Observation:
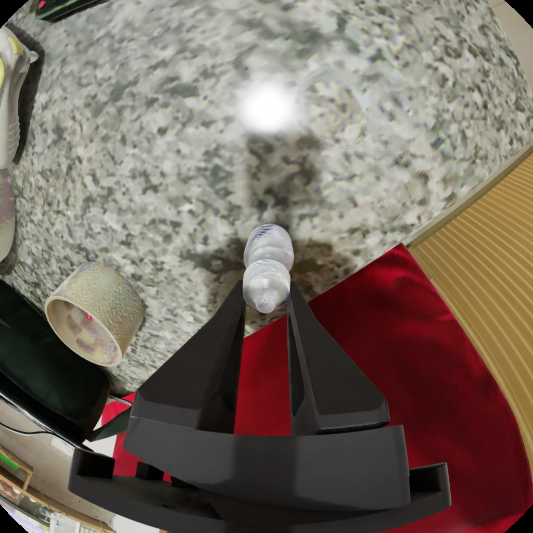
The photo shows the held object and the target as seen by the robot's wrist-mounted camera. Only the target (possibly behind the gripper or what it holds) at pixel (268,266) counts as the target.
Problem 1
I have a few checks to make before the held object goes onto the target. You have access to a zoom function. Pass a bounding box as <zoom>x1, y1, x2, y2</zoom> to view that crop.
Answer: <zoom>210, 210, 330, 330</zoom>
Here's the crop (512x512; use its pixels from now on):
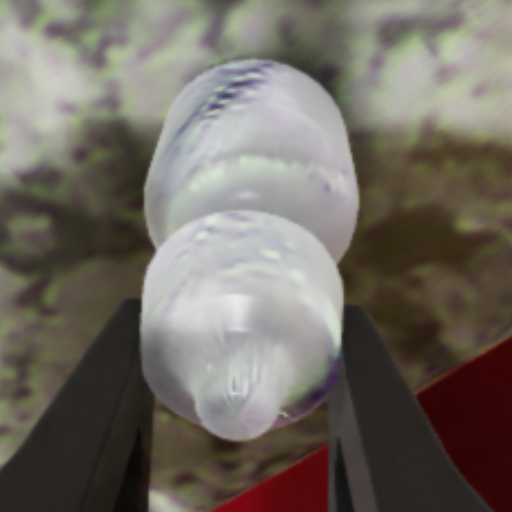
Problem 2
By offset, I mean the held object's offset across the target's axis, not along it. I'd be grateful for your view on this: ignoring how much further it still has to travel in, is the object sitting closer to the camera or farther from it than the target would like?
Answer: closer
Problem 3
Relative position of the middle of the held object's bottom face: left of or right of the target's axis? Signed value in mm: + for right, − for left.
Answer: -0.3
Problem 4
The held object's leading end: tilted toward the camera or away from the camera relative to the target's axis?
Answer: Toward
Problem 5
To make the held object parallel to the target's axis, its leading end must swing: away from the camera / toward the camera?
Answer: Away
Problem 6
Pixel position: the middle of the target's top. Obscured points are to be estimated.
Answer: [249, 243]
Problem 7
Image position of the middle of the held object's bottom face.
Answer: [243, 288]
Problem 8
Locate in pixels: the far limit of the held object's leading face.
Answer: [239, 362]
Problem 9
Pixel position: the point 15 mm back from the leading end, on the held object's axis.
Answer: [239, 377]
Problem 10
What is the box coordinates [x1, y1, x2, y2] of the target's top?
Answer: [184, 186, 314, 296]
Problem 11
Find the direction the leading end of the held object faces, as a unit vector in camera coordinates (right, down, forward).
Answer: [0.03, -0.58, 0.81]
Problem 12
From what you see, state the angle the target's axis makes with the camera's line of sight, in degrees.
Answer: 32 degrees
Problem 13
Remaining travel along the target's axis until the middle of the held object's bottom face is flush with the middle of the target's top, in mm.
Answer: 15.6 mm
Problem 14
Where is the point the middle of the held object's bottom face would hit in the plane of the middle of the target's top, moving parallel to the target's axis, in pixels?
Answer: [248, 218]
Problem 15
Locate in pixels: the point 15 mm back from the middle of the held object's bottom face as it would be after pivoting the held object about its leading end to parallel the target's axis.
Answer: [238, 371]
